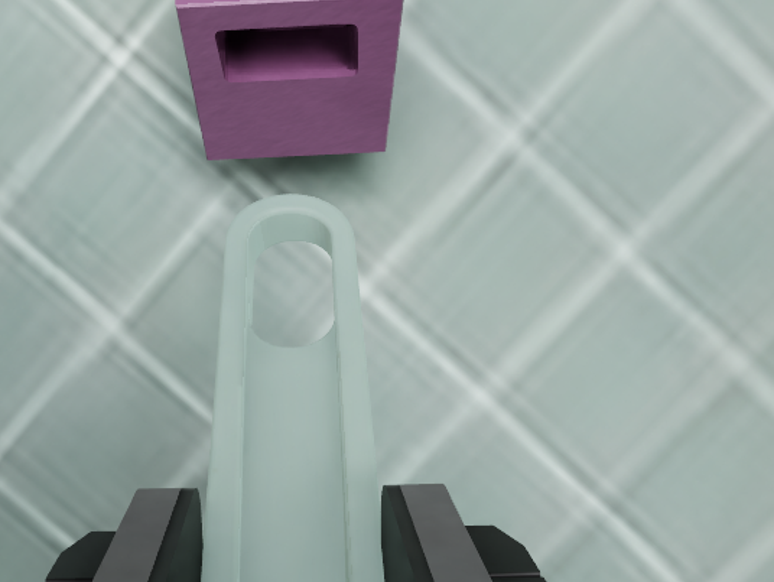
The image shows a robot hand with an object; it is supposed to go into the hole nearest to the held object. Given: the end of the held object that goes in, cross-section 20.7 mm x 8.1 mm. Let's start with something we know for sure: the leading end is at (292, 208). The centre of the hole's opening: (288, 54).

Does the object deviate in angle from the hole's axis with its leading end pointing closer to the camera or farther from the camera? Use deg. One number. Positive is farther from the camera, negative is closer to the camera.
10
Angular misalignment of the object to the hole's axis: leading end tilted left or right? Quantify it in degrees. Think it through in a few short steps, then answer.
Leading end at (292, 208)
50 mm back along its center line: (293, 484)
If it were straight, that would be at (302, 506)
The difference has a component of 7.8 px left
At about 7.34 px/mm, that's 7.8 / 7.34 = 1.1 mm
Its back end leans asin(1.1 / 50) = 1° that way, so its leading end points right
Final answer: Right, 1°
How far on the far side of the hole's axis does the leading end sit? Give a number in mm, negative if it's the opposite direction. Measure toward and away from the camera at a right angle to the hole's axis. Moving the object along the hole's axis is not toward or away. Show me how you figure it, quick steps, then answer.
Leading end at (292, 208), hole at (288, 54)
Gap along the axis ≈ 30.6 mm
Pushed straight in, it lands at (287, 65)
Its miss has a component of 10.9 px farther from the camera
Scale that way ≈ 4.11 px/mm
Offset = 10.9 / 4.11 = 2.7 mm
Final answer: 2.7
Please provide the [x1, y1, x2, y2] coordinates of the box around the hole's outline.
[214, 23, 360, 83]
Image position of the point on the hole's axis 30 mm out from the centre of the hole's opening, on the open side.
(293, 195)
